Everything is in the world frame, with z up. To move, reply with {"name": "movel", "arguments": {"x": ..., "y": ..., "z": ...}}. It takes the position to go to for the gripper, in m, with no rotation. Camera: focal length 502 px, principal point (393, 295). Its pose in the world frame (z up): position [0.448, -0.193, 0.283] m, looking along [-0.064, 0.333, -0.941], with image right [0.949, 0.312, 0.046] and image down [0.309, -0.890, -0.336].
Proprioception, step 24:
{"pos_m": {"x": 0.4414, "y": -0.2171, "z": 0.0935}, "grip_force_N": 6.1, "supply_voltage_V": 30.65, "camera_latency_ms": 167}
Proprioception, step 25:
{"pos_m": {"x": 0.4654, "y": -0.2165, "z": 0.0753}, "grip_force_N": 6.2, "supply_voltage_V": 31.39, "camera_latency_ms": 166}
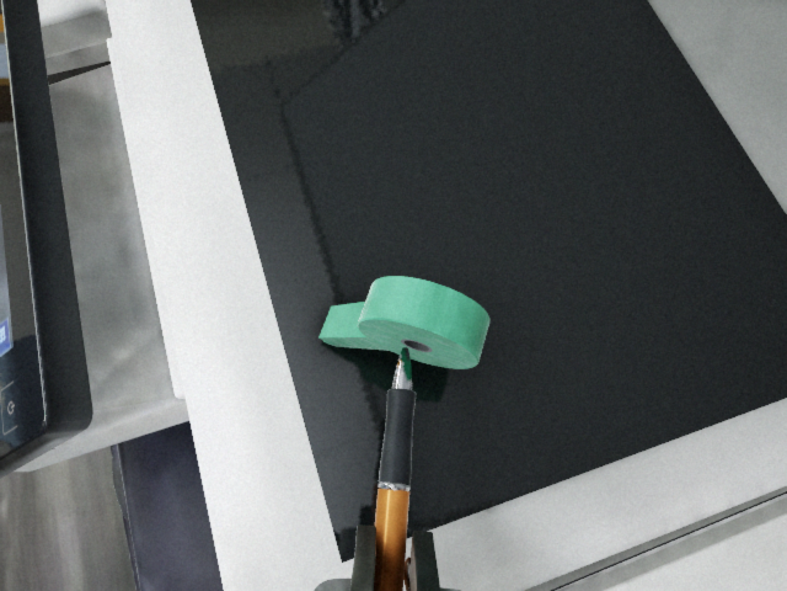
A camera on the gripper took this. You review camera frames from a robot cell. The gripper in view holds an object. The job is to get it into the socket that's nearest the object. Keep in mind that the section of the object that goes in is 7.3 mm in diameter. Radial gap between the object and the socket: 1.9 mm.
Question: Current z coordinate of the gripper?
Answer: 0.0753 m

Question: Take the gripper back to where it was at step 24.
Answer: {"name": "movel", "arguments": {"x": 0.4414, "y": -0.2171, "z": 0.0935}}

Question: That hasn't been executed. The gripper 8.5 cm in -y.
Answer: {"name": "movel", "arguments": {"x": 0.4654, "y": -0.3015, "z": 0.0753}}
